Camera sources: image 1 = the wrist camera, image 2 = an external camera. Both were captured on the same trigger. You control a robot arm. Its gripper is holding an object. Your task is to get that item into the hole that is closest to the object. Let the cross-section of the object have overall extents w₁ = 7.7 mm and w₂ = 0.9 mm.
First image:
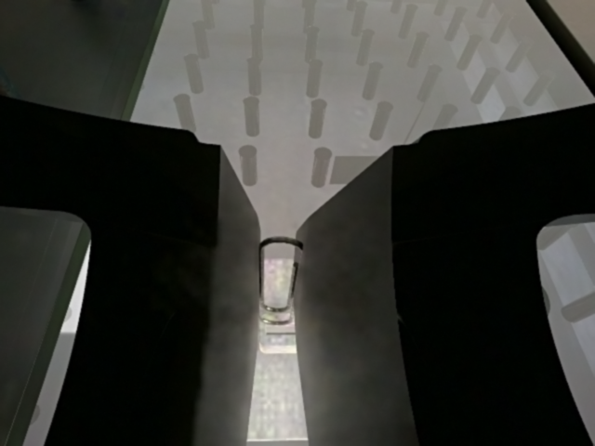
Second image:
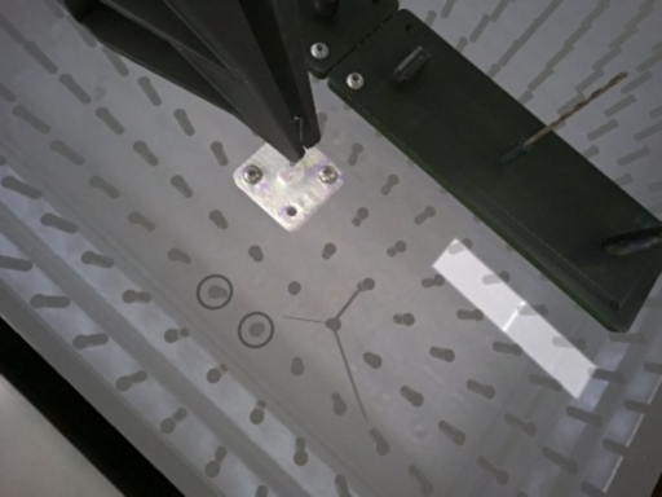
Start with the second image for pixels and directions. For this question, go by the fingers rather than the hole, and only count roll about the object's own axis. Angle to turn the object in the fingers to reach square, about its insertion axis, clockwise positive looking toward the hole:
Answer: -6°

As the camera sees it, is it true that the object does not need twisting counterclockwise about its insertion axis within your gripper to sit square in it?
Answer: No

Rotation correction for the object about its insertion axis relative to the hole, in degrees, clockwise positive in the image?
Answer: -6

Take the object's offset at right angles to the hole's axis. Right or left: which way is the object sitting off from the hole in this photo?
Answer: right

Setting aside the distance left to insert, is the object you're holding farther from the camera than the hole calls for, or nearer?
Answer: Farther
